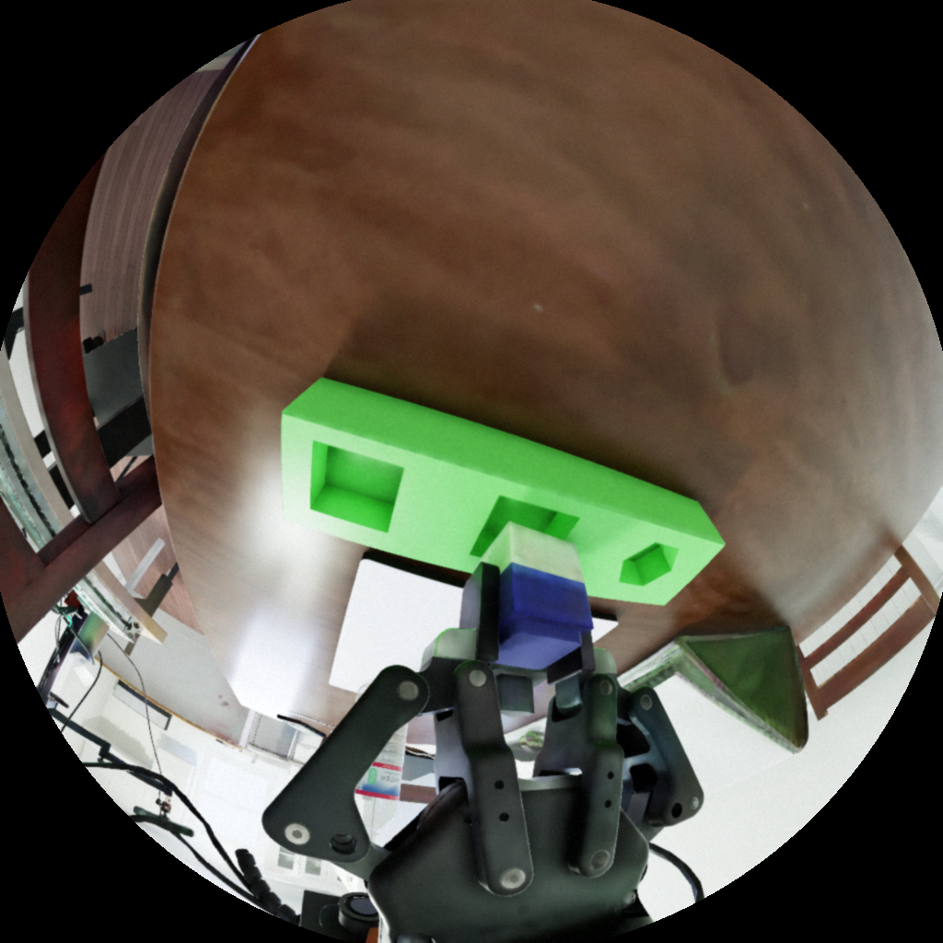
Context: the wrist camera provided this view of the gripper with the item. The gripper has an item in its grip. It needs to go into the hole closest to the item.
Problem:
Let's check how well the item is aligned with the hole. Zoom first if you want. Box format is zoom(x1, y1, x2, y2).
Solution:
zoom(420, 460, 680, 720)
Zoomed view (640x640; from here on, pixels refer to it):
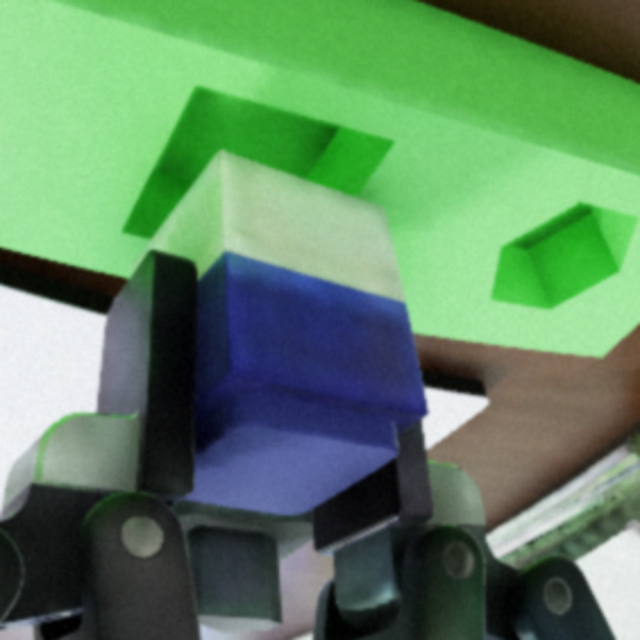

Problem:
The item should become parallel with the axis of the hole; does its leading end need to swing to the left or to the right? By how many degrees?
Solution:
1° left

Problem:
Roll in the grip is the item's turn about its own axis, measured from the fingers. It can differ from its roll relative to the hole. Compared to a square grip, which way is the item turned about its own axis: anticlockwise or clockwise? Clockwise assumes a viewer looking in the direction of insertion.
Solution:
Clockwise

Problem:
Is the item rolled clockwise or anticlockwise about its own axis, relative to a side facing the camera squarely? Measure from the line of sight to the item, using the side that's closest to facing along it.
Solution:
Clockwise

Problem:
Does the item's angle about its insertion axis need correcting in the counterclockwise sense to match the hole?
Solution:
Yes.

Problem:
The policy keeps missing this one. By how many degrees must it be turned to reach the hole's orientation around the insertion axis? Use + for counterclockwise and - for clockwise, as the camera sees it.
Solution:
6°

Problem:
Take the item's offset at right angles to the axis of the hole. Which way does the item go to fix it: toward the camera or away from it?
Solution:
Toward the camera, 8 mm.

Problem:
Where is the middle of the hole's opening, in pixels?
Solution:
(254, 190)

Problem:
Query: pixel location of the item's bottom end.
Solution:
(255, 237)

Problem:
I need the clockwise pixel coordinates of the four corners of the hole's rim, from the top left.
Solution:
(195, 85), (395, 141), (299, 272), (120, 232)

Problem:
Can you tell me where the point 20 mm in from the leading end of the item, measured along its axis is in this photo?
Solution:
(263, 335)

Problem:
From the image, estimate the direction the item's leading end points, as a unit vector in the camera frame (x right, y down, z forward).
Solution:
[0.04, -0.58, 0.81]

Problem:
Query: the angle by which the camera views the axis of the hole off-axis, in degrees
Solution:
46

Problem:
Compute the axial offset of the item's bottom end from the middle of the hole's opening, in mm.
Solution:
3

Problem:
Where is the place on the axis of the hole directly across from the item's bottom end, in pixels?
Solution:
(255, 203)

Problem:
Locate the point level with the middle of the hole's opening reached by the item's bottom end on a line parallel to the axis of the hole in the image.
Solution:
(254, 224)

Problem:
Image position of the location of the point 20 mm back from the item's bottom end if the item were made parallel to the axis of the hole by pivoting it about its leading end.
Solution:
(265, 334)
